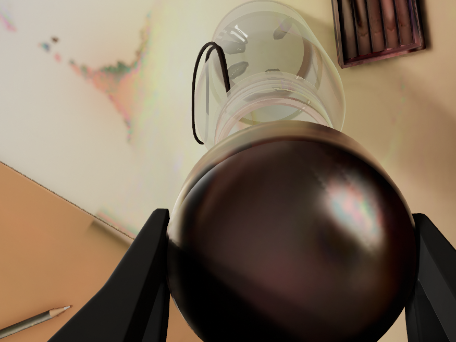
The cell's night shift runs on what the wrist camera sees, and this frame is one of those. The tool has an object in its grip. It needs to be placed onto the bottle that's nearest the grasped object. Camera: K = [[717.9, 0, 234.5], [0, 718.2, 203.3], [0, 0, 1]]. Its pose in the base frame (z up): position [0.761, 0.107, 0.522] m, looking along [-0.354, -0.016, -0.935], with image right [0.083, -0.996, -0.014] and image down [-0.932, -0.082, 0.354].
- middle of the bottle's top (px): (276, 158)
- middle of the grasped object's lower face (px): (286, 232)
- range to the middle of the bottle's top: 27.3 cm
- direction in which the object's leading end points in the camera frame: [0.02, -0.28, 0.96]
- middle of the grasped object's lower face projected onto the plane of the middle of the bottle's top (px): (271, 122)
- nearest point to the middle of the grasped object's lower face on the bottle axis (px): (293, 285)

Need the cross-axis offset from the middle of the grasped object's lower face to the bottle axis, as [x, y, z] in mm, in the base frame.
[-13.8, -3.3, 0.0]

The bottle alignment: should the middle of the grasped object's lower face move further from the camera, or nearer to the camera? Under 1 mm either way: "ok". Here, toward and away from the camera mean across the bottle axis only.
further

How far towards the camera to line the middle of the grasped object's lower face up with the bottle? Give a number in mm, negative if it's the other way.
-14

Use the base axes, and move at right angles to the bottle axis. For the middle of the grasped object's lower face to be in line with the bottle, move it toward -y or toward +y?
-y

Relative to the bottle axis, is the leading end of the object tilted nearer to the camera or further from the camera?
further

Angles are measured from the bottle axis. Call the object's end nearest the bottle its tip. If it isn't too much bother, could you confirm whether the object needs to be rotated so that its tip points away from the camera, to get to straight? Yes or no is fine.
No

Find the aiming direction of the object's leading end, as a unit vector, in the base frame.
[-0.07, -0.01, -1.00]

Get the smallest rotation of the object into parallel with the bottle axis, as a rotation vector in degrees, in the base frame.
[1, -4, 0]
